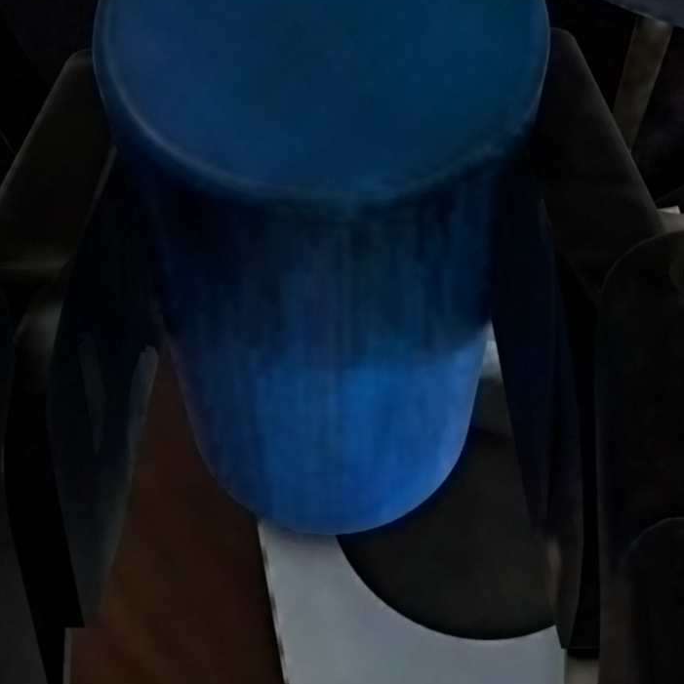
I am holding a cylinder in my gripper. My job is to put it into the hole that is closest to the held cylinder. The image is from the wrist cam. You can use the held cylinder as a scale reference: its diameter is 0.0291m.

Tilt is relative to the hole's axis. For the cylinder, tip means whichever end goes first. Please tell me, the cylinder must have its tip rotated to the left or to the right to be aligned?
To the left.

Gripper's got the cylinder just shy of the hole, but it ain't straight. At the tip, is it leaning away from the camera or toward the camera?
Toward

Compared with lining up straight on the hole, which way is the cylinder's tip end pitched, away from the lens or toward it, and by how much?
Toward the lens, 7°

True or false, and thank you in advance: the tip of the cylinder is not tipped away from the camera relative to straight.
True

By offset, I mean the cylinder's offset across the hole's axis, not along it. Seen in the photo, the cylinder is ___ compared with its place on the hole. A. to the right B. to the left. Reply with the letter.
B

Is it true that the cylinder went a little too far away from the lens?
Yes

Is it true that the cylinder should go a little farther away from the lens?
No

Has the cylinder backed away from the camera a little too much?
Yes
